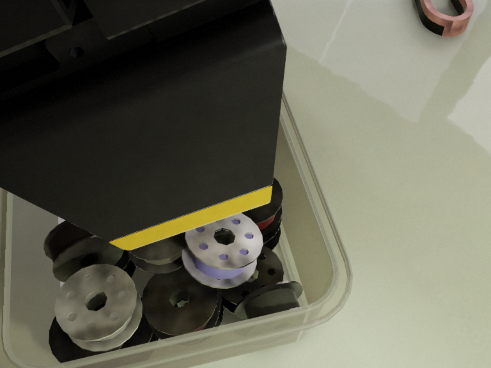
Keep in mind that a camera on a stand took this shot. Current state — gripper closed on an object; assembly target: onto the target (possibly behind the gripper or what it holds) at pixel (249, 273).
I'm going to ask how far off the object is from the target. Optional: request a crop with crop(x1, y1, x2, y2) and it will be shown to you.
crop(170, 158, 380, 368)
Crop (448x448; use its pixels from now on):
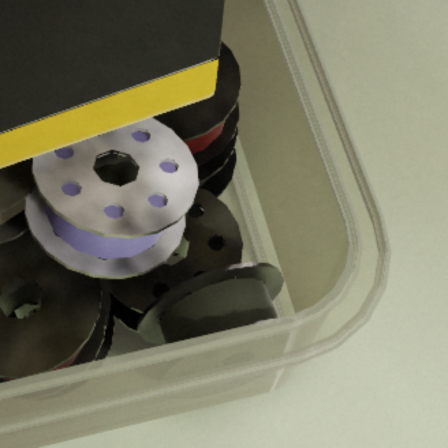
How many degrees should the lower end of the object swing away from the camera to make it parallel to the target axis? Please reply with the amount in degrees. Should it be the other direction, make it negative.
10
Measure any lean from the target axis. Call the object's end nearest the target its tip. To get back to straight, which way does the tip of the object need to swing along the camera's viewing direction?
Away from the camera
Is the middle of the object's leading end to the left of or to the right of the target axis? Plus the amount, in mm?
left, 8.1 mm
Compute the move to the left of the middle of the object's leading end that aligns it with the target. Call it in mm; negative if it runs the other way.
-8.1
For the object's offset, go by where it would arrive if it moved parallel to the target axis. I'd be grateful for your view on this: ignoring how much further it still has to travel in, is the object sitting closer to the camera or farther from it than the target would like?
closer
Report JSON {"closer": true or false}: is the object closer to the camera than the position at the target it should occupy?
{"closer": true}
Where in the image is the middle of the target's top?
(168, 246)
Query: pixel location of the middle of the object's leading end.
(105, 211)
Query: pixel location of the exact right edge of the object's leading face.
(184, 215)
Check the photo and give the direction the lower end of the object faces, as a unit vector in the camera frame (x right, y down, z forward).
[-0.19, 0.72, 0.67]
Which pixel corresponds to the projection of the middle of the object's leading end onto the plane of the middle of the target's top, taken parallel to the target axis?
(112, 260)
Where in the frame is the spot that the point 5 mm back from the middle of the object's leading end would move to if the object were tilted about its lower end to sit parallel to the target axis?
(102, 193)
